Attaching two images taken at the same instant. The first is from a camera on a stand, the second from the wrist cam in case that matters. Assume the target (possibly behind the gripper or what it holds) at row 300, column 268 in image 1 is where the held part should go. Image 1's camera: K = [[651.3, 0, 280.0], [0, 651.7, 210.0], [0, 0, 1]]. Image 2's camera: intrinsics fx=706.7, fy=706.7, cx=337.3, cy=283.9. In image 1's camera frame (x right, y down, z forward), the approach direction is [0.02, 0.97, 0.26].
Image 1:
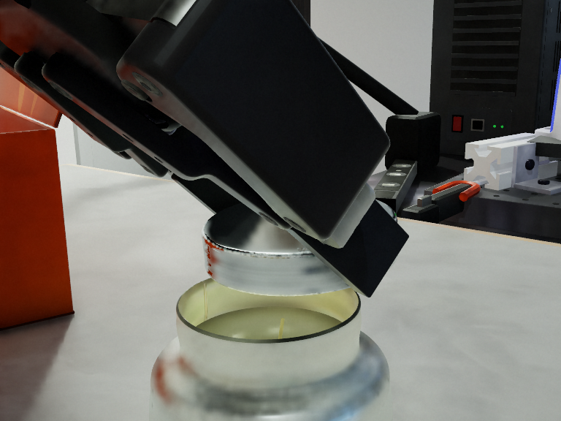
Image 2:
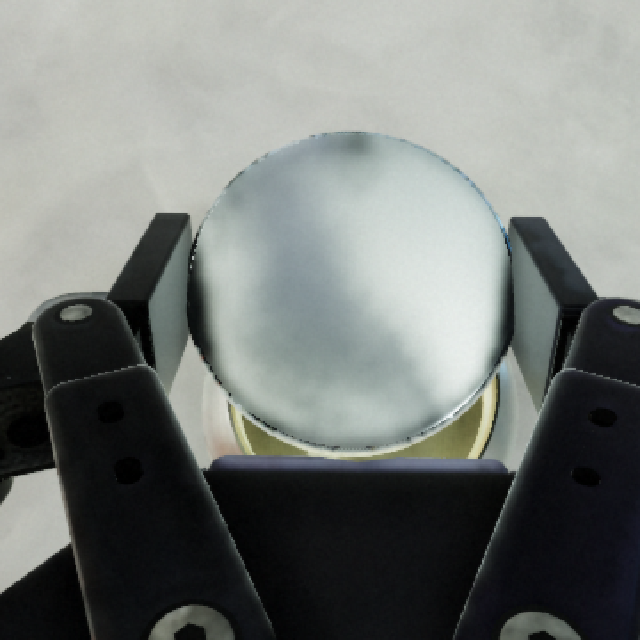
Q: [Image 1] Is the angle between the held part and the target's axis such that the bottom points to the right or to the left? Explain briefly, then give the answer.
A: Bottom at (301, 255)
10 mm back along its center line: (298, 226)
If it were straight, that would be at (300, 226)
The difference has a component of 2.0 px to the left
At about 3.05 px/mm, that's 2.0 / 3.05 = 0.7 mm
Its upper end leans asin(0.7 / 10) = 4° that way, so its bottom points to the right
=> right
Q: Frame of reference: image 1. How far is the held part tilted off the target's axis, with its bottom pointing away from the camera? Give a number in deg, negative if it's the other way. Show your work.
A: Bottom at (301, 255)
10 mm back along its center line: (298, 226)
If it were straight, that would be at (300, 226)
The difference has a component of 0.4 px nearer to the camera
At about 0.87 px/mm, that's 0.4 / 0.87 = 0.5 mm
Its upper end leans asin(0.5 / 10) = 3° that way, so its bottom points further from the camera
=> +3
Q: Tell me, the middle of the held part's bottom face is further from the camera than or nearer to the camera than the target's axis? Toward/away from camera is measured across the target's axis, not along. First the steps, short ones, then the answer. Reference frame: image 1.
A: Bottom at (301, 255), target at (268, 300)
Gap along the axis ≈ 11.3 mm
Pushed straight on, it lands at (301, 287)
Its miss has a component of 12.3 px further from the camera
Scale that way ≈ 1.17 px/mm
Offset = 12.3 / 1.17 = 10.5 mm
=> further
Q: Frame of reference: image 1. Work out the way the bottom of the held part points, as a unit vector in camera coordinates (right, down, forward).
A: [0.08, 0.95, 0.30]
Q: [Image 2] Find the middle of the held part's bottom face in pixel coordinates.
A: (350, 297)
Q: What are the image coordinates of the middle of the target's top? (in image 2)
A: (362, 380)
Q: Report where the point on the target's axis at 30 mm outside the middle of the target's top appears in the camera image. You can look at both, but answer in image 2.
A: (367, 346)
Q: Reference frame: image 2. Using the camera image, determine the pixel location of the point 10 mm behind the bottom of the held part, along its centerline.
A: (351, 285)
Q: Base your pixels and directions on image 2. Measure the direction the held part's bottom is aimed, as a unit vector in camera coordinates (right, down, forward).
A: [0.00, 0.25, 0.97]
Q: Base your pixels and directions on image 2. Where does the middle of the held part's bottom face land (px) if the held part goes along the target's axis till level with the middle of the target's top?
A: (350, 313)
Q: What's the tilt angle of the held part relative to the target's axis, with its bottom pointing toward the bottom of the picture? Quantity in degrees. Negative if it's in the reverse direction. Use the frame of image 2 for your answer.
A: -4
